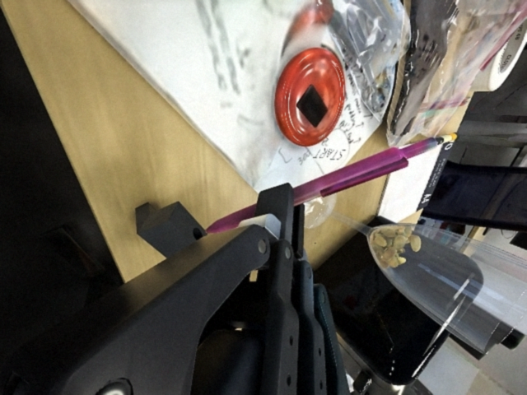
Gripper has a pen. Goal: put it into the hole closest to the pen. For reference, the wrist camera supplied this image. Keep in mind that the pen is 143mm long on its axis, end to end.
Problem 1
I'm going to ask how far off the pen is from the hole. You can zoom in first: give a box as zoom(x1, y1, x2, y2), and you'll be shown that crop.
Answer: zoom(150, 170, 260, 280)
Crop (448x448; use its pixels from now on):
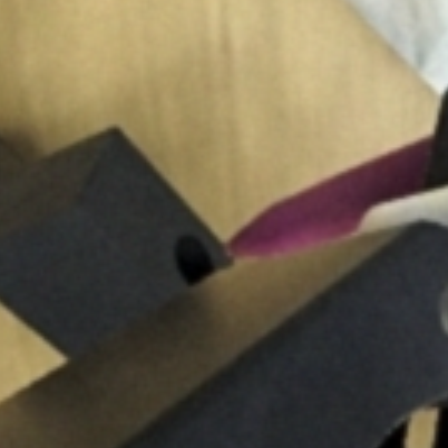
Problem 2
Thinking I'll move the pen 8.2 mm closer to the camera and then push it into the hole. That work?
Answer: No. That move goes the wrong way. Swing the pen's tail end 11.6 deg farther from the camera, pivoting on its leading end. Shift the pen 8.2 mm farther from the camera. Then guide it straight in.
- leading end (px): x=228, y=250
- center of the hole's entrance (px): x=194, y=262
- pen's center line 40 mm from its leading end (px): x=405, y=180
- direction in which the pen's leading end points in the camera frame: [-0.85, 0.35, 0.40]
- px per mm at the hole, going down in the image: 5.1
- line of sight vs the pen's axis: 47.9 deg
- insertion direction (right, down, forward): [-0.91, 0.36, 0.21]
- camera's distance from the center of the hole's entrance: 16.8 cm
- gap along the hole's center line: 12.6 mm
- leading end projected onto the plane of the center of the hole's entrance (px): x=171, y=272
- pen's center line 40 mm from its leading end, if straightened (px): x=423, y=174
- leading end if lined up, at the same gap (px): x=249, y=241
